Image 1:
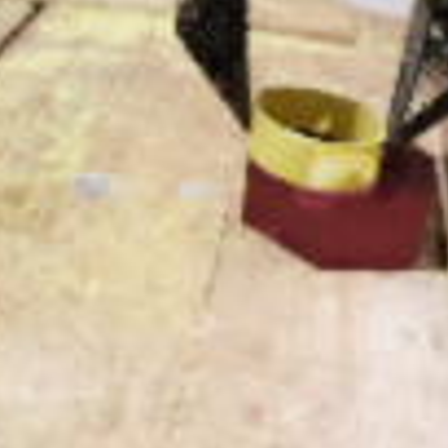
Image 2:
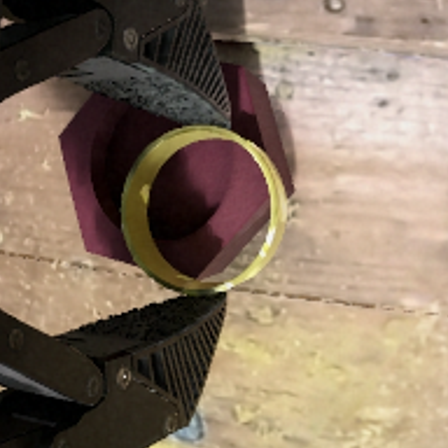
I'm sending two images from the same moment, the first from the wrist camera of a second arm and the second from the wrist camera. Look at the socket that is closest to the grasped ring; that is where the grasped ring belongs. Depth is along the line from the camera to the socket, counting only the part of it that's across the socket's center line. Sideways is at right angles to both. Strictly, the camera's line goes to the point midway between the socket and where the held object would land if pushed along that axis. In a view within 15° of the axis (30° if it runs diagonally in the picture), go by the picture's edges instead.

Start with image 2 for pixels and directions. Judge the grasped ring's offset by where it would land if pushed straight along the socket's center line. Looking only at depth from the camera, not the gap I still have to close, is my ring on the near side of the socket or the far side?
It's on the near side.
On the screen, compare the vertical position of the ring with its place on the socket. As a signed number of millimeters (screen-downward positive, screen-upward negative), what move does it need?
-15 mm
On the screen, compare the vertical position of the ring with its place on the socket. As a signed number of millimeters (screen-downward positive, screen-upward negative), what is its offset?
+15 mm
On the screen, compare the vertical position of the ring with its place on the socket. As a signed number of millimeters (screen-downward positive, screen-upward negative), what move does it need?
-15 mm
